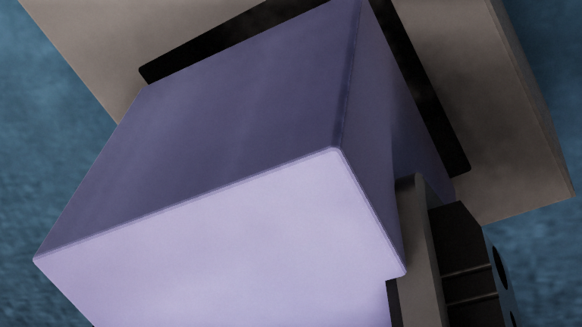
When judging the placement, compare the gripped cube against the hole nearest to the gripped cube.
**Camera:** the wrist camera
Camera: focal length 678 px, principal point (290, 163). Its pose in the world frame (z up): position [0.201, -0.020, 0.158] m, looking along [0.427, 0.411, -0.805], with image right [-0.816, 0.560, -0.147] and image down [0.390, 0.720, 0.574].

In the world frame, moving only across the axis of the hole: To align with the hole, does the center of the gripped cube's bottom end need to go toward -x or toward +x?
-x

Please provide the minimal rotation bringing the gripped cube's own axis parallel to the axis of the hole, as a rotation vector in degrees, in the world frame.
[1, 0, 0]

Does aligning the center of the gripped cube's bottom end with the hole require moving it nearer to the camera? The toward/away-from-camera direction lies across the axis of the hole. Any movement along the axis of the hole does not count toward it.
yes

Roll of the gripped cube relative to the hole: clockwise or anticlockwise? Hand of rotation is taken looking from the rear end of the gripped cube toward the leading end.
clockwise

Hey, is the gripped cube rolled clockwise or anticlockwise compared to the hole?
clockwise

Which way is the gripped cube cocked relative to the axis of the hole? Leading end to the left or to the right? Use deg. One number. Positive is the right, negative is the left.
-1

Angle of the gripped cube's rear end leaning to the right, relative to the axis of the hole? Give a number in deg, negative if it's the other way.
1

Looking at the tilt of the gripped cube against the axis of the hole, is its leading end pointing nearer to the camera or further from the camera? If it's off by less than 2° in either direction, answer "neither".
neither
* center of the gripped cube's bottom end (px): (304, 141)
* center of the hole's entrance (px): (310, 120)
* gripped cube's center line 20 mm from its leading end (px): (291, 199)
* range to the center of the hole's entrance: 14.5 cm
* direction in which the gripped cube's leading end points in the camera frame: [0.14, -0.58, 0.80]
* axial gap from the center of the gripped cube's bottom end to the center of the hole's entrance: 3 mm
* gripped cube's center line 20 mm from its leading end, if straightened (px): (290, 198)
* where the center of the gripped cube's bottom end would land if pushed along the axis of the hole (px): (306, 133)
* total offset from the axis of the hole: 3 mm
